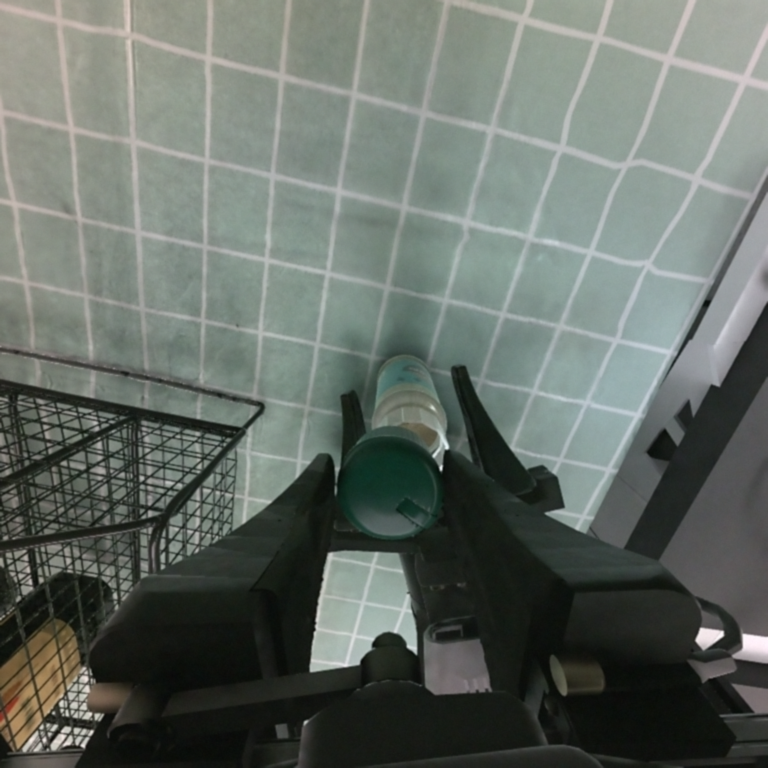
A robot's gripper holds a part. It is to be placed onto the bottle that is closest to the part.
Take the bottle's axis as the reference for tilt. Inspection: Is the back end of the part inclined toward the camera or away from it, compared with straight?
The back end is inclined 10° toward the camera.
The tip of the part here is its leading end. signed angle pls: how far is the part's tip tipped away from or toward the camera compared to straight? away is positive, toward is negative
+10°
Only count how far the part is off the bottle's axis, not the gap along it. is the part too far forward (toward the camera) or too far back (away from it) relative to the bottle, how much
too far back, 2.1 mm
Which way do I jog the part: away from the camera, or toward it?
toward
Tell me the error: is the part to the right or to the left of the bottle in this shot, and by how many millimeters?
To the left, 8.2 millimeters
